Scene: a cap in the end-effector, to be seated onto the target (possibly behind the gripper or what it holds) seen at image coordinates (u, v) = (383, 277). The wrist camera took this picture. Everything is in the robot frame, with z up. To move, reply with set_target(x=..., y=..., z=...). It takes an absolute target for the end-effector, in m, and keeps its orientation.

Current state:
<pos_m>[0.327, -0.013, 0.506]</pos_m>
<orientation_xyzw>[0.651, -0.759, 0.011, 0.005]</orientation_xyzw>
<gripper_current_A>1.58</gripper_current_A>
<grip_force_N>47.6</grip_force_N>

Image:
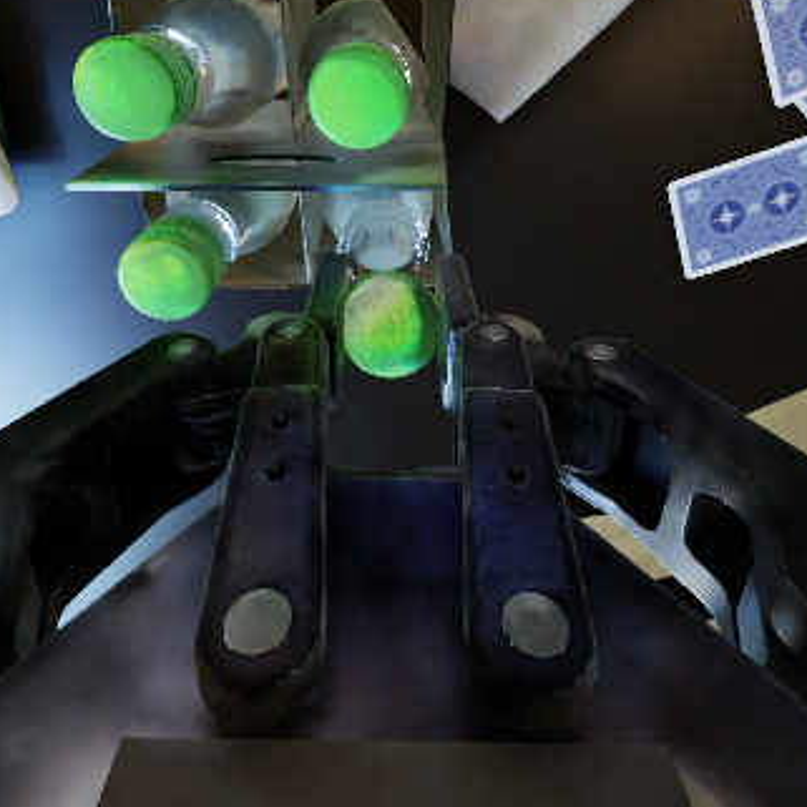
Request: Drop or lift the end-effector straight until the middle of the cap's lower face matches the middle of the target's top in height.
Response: set_target(x=0.327, y=-0.013, z=0.498)
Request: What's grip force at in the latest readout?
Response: 47.6 N
